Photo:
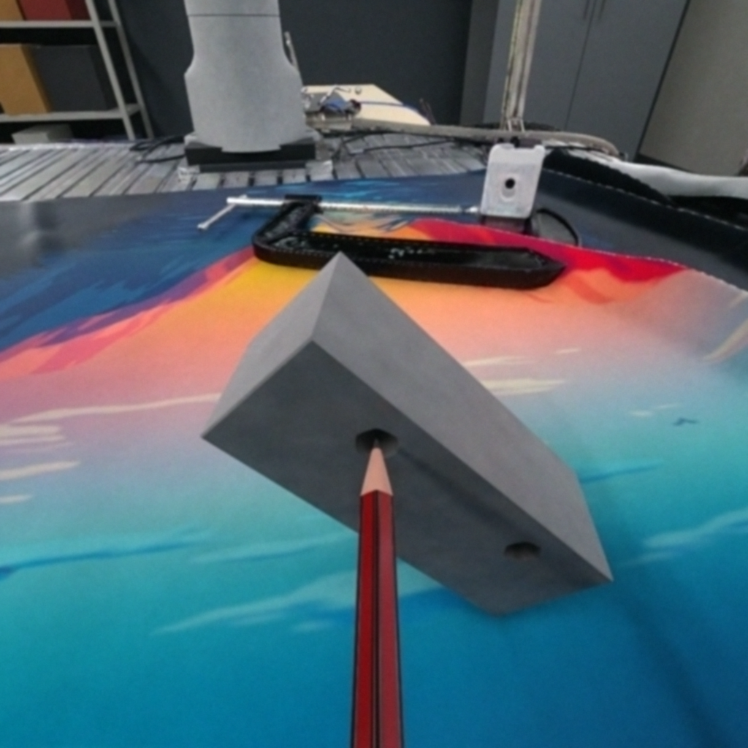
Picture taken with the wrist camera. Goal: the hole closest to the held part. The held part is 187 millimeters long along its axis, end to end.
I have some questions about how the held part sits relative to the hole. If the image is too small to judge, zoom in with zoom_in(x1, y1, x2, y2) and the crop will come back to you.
zoom_in(290, 350, 510, 570)
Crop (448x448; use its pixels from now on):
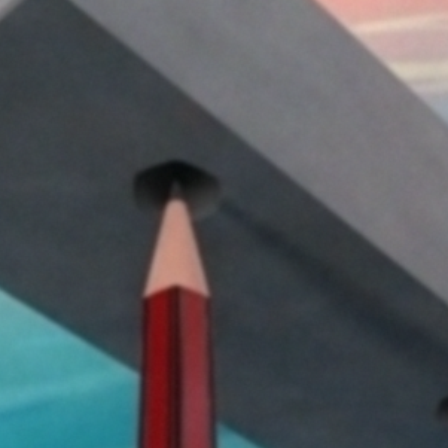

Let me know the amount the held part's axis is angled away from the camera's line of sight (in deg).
40

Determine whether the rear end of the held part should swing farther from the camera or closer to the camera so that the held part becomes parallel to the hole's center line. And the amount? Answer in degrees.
7° farther

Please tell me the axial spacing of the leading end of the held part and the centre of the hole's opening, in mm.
2.1

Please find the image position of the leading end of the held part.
[176, 182]

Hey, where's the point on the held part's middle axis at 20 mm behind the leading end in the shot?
[176, 318]

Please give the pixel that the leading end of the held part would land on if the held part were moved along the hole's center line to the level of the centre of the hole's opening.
[177, 169]

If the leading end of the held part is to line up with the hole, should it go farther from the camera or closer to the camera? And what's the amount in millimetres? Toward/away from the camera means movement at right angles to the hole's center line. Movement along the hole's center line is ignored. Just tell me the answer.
4.1 mm farther

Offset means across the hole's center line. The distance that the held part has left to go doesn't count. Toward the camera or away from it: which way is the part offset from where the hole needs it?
Toward

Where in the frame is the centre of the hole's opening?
[176, 193]

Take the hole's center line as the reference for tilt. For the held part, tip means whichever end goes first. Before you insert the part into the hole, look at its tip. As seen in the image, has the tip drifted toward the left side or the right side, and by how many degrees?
The left side, 4 degrees

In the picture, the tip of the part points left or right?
left

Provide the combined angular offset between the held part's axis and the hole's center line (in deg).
8
